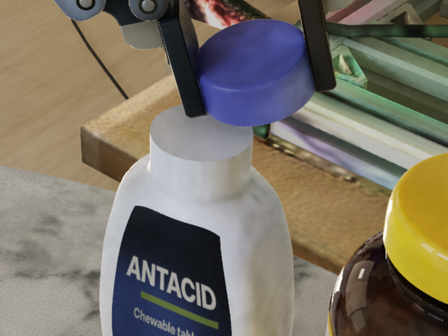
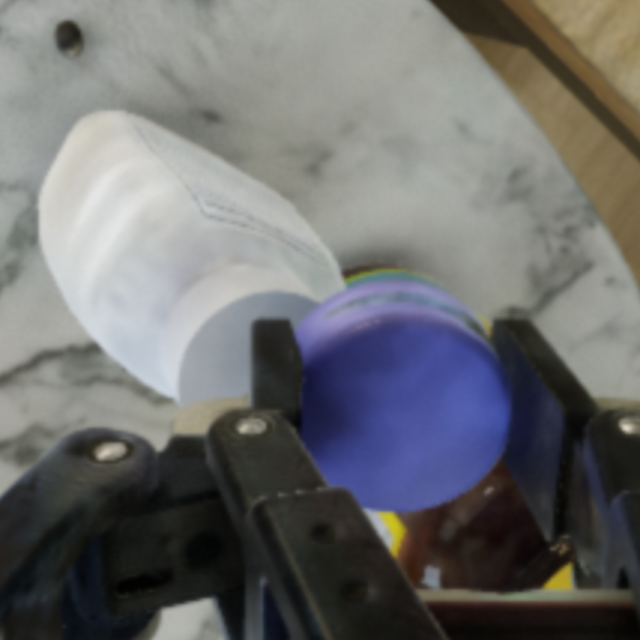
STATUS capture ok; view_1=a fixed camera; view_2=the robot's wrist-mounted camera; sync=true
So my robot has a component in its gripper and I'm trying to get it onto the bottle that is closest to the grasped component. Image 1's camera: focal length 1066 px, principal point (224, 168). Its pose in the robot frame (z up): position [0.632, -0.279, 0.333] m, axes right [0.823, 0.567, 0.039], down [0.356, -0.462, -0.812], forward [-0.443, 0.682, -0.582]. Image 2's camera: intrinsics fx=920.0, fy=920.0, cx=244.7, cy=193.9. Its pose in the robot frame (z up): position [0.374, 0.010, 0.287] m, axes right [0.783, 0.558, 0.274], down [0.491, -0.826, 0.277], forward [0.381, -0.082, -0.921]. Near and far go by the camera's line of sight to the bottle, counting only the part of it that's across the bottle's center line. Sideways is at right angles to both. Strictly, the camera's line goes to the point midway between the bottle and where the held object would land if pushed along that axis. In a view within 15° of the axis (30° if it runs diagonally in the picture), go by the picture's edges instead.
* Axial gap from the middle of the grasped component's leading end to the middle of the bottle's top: 14.3 mm
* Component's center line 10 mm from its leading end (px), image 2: (396, 407)
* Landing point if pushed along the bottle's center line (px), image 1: (256, 124)
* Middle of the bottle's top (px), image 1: (201, 130)
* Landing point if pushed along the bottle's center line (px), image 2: (357, 342)
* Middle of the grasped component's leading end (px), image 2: (387, 375)
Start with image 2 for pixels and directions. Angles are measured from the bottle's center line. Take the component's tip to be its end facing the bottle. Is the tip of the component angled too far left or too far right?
Too far right
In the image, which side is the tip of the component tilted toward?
Right
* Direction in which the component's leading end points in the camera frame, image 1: [0.22, 0.73, 0.65]
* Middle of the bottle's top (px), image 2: (266, 376)
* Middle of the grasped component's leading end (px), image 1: (259, 88)
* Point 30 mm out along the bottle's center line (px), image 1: (204, 52)
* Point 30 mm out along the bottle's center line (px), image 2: (320, 460)
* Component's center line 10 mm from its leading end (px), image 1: (253, 64)
